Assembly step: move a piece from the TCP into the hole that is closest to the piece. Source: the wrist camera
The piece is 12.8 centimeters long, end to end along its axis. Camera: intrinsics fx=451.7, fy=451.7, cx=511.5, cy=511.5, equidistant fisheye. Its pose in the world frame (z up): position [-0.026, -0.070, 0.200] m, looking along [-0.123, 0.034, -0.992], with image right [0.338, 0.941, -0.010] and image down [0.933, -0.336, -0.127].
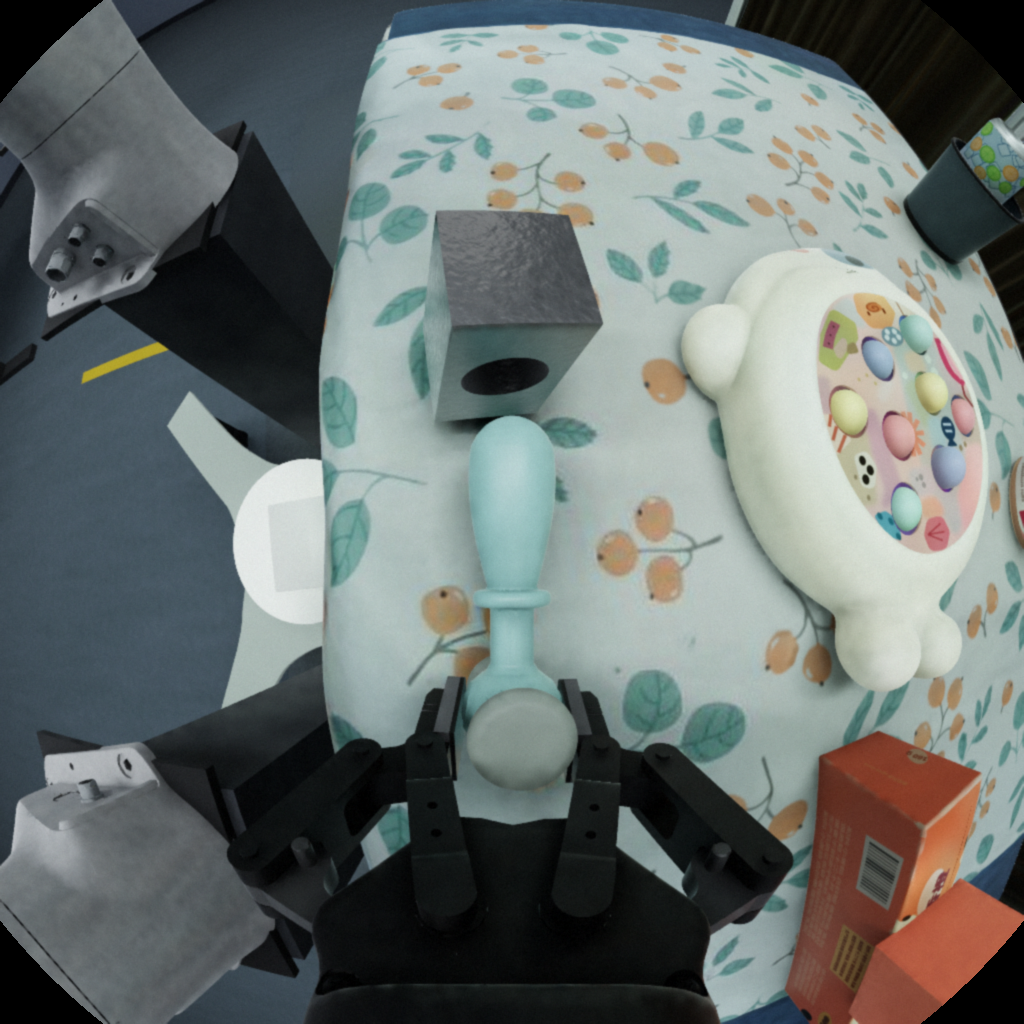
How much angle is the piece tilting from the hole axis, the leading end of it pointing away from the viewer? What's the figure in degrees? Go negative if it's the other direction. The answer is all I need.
1
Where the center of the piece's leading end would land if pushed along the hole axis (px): [506, 386]

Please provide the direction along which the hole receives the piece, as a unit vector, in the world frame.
[-0.98, 0.17, 0.00]
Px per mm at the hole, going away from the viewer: 1.1

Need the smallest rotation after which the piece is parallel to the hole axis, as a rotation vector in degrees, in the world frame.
[0, 0, 10]
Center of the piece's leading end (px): [512, 417]

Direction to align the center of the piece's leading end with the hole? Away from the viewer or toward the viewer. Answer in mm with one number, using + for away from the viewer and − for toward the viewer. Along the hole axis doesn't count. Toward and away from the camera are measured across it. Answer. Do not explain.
-8.7

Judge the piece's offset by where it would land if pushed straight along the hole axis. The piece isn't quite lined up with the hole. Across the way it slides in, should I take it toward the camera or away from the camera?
toward
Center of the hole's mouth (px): [505, 377]

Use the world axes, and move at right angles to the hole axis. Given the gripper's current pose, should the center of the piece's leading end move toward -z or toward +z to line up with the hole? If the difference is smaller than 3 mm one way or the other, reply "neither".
+z
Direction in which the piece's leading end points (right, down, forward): [0.01, -0.99, 0.13]
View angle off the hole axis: 66°
